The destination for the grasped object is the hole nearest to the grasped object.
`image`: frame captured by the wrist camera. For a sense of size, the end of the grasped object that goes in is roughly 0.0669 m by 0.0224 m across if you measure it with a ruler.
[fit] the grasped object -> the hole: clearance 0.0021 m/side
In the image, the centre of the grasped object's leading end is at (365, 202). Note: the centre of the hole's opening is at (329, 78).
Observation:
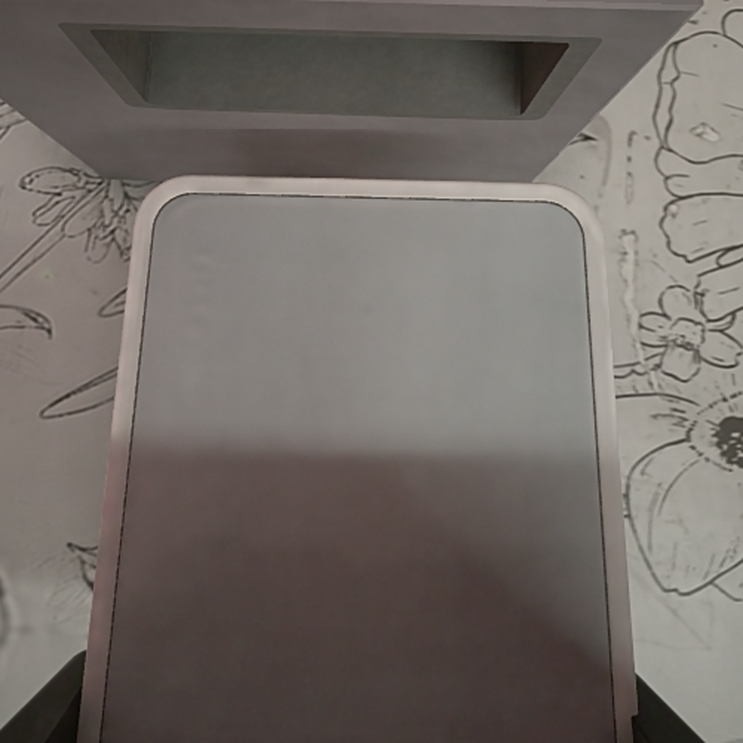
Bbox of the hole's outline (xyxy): [87, 29, 571, 117]
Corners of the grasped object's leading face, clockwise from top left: (160, 172), (578, 182), (533, 227), (196, 219)
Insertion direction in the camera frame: [0.05, -0.99, 0.16]
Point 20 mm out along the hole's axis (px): (323, 193)
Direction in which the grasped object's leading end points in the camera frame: [0.03, -0.97, 0.23]
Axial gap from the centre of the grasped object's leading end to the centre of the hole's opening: 0.0214 m
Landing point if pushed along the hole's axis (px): (370, 79)

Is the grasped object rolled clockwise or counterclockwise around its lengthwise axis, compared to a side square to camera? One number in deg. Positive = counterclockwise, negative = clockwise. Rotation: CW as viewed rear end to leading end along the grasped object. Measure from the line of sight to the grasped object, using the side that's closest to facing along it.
-1

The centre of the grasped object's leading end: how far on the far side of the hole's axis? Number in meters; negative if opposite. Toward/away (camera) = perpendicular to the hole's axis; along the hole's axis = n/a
-0.0003

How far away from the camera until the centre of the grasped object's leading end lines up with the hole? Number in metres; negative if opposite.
+0.0003

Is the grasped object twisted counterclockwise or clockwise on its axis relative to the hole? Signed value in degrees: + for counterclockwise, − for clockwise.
0
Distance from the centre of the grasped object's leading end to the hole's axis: 0.0068 m
